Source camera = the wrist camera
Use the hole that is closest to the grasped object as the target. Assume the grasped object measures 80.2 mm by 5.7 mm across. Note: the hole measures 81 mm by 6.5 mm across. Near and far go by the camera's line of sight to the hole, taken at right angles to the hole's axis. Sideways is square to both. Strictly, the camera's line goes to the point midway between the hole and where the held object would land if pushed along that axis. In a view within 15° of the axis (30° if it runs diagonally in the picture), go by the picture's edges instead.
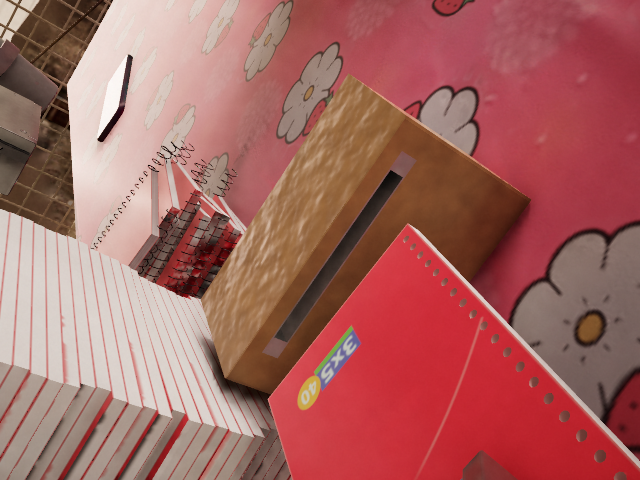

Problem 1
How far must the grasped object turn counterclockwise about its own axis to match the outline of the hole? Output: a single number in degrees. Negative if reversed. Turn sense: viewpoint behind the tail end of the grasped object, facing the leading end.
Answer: 3.8
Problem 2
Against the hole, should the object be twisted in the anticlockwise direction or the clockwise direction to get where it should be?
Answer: anticlockwise
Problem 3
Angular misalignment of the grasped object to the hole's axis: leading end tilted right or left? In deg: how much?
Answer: Right, 1.3°
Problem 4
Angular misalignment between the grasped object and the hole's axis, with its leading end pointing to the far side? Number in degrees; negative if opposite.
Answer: 4.6
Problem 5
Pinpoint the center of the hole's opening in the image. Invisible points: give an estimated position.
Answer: [336, 259]
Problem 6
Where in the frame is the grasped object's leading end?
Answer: [341, 317]
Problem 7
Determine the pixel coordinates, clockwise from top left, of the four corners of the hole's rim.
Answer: [390, 169], [403, 177], [287, 342], [274, 337]
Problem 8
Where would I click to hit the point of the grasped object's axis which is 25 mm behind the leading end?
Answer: [363, 357]
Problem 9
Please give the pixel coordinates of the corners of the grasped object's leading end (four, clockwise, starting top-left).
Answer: [407, 223], [419, 231], [280, 405], [267, 399]
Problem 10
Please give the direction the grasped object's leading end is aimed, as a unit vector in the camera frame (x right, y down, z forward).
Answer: [-0.25, -0.40, 0.88]
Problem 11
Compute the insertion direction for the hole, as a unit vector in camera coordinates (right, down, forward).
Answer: [-0.31, -0.45, 0.84]
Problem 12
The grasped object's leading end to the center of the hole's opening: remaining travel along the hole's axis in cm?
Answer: 3.25 cm
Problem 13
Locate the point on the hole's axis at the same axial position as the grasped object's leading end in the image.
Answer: [367, 303]
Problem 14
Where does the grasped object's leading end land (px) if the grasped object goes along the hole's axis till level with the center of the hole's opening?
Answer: [313, 271]
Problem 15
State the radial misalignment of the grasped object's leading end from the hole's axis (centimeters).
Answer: 1.01 cm
